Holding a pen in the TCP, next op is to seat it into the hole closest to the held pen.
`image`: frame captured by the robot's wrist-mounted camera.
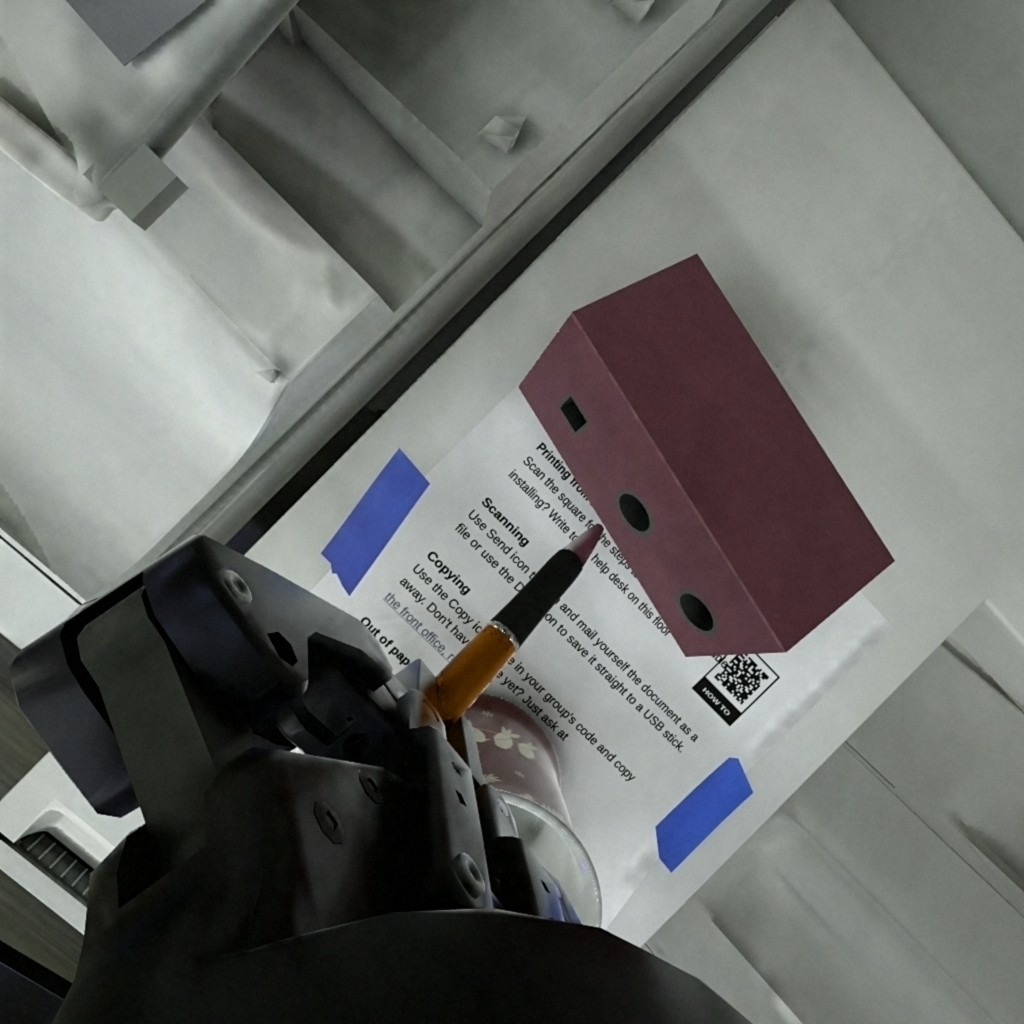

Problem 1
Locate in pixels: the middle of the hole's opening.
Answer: [634, 512]
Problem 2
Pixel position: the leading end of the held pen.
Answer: [599, 527]
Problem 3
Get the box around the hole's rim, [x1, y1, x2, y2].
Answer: [619, 493, 649, 531]
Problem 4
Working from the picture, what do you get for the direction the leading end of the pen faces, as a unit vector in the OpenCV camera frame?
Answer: [0.60, -0.57, 0.57]
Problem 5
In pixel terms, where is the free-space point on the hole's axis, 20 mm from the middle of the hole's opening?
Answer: [590, 540]
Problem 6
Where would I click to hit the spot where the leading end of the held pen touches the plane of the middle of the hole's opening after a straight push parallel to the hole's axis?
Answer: [631, 507]
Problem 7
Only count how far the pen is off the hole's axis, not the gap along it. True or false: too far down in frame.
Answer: False
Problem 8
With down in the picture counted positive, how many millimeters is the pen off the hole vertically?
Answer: -2.0 mm
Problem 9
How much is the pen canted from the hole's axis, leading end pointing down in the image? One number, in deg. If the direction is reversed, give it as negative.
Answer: -12
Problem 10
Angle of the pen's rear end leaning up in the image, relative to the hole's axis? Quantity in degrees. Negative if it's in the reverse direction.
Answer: -12
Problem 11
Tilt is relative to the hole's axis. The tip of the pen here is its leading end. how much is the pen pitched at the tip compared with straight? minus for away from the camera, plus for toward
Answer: -13°
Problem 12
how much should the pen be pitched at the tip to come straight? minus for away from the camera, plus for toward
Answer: +13°
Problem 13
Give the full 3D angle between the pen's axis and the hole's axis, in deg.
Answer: 18
